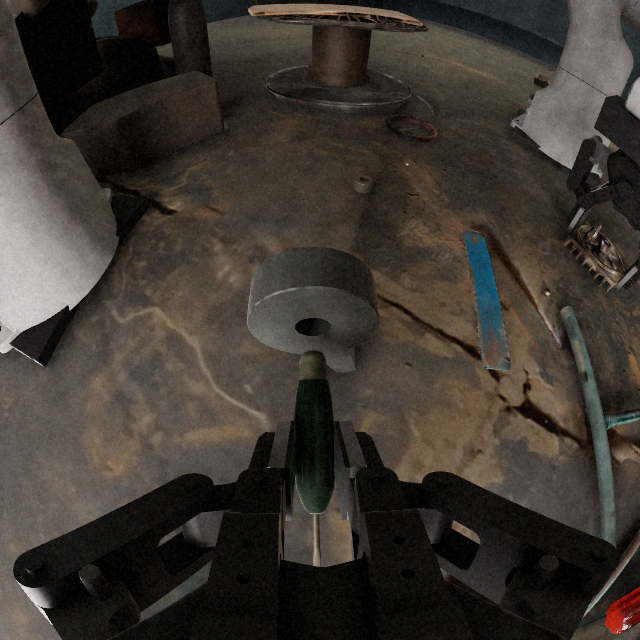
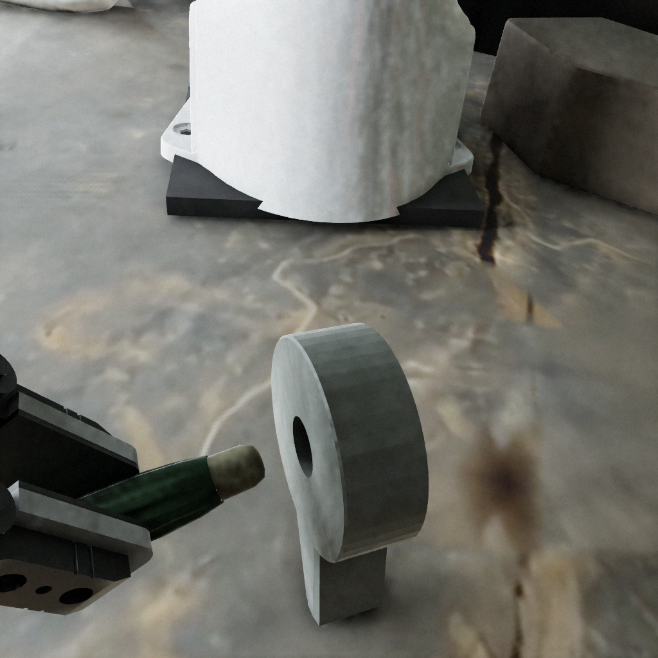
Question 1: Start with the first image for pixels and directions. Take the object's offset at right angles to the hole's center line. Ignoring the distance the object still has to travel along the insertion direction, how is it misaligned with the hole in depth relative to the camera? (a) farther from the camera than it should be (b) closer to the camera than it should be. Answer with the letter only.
a
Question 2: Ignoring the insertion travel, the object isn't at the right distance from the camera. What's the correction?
Bring it closer to the camera.
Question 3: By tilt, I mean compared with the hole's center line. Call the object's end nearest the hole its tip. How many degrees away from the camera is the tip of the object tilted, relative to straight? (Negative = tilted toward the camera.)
-15°
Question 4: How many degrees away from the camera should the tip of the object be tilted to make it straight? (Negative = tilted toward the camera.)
15°
